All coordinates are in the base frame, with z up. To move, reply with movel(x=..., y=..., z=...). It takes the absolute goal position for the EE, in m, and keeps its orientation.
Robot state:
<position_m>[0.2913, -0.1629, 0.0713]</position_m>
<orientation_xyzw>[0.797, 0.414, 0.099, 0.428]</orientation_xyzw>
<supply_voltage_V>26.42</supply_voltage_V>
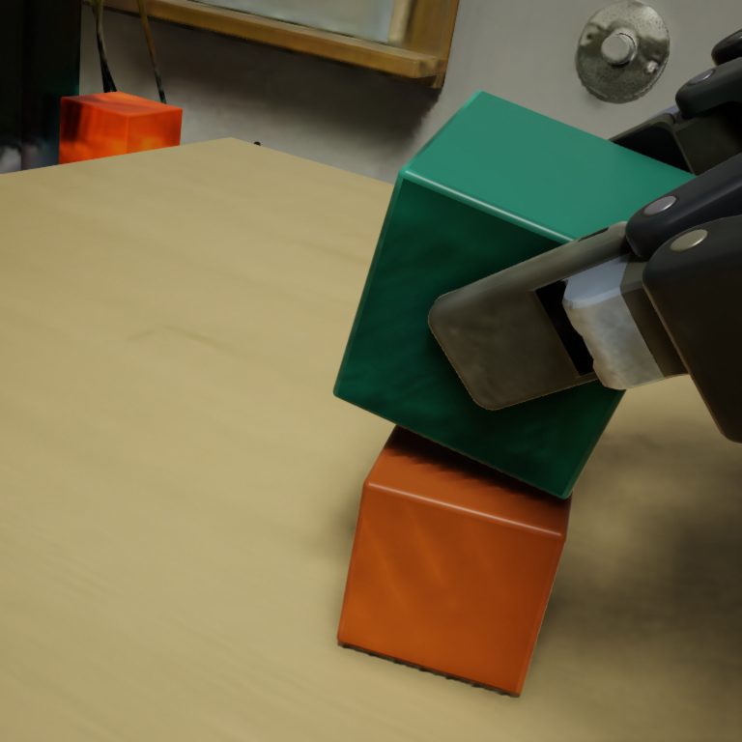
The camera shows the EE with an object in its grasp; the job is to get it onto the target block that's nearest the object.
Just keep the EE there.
movel(x=0.2913, y=-0.1629, z=0.0713)

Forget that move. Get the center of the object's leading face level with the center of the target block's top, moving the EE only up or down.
movel(x=0.2913, y=-0.1629, z=0.0607)
